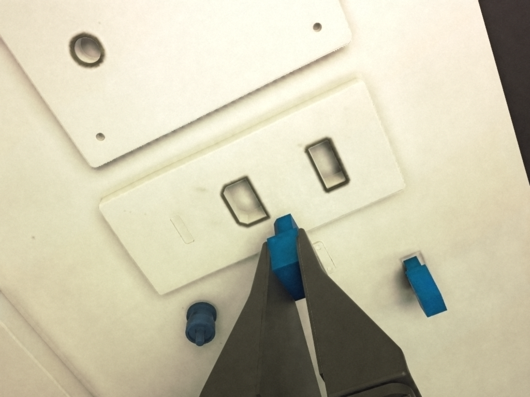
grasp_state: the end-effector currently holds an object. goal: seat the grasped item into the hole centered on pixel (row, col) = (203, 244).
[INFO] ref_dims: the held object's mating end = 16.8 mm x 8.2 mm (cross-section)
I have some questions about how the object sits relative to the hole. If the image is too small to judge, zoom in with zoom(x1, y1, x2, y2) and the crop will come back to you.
zoom(150, 100, 370, 320)
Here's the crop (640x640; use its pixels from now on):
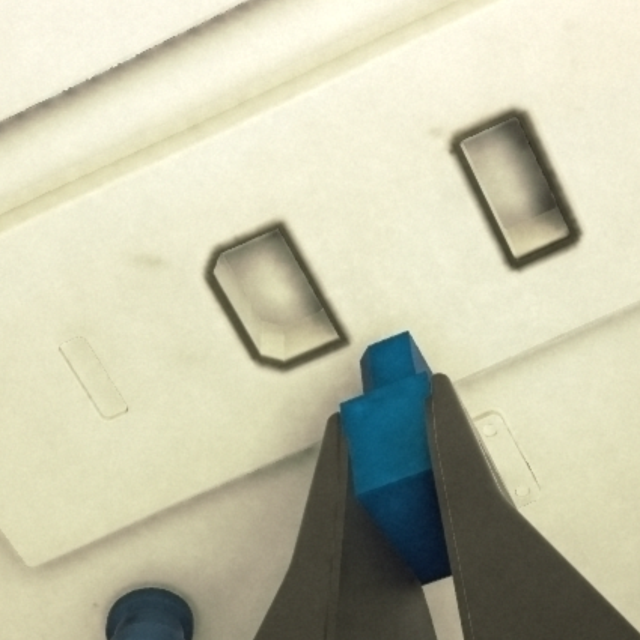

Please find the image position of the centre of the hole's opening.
(273, 301)

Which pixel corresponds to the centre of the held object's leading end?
(403, 378)

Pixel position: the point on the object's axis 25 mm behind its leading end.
(428, 521)

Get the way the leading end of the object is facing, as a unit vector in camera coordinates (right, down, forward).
[-0.09, -0.67, 0.74]

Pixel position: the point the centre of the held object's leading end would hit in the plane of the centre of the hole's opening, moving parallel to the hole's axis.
(395, 337)

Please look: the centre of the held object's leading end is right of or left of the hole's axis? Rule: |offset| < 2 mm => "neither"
Right

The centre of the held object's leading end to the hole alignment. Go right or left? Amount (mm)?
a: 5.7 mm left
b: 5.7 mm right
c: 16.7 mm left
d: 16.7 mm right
c

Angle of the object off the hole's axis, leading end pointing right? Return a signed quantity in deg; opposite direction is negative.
-0.4

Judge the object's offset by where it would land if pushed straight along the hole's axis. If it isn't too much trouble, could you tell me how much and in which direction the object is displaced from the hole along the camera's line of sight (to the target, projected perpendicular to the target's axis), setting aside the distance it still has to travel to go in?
8.1 mm away from the camera

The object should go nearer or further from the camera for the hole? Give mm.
Nearer, 8.1 mm.

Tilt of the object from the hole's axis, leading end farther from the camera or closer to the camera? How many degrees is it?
Closer, 16.3 deg

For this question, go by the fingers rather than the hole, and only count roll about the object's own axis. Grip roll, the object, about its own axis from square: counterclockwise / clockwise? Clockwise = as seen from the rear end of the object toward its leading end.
Clockwise
